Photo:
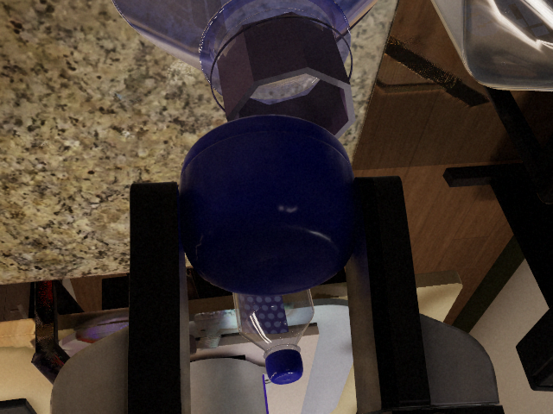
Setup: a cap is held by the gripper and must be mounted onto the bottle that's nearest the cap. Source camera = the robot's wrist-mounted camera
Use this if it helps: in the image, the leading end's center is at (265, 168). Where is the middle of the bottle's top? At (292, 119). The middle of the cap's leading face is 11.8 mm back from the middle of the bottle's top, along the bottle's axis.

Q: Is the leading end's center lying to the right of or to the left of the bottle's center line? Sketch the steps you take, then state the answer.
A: Leading end at (265, 168), bottle at (292, 119)
Gap along the axis ≈ 11.8 mm
Pushed straight on, it lands at (256, 123)
Its miss has a component of 36.4 px left
Scale that way ≈ 5.04 px/mm
Offset = 36.4 / 5.04 = 7.2 mm
Answer: left

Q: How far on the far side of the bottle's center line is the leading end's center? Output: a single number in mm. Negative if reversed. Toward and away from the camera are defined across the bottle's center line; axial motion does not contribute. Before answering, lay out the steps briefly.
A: Leading end at (265, 168), bottle at (292, 119)
Gap along the axis ≈ 11.8 mm
Pushed straight on, it lands at (256, 123)
Its miss has a component of 4.1 px to the near side
Scale that way ≈ 3.49 px/mm
Offset = 4.1 / 3.49 = 1.2 mm
Answer: -1.2

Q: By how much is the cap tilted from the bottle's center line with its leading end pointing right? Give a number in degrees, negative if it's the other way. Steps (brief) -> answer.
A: Leading end at (265, 168)
20 mm back along its center line: (271, 260)
If it were straight, that would be at (283, 258)
The difference has a component of 12.2 px left
At about 5.92 px/mm, that's 12.2 / 5.92 = 2.1 mm
Its back end leans asin(2.1 / 20) = 6° that way, so its leading end points right
Answer: 6
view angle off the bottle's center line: 47°
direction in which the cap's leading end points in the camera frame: [-0.06, -0.81, 0.58]
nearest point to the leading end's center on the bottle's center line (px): (304, 163)
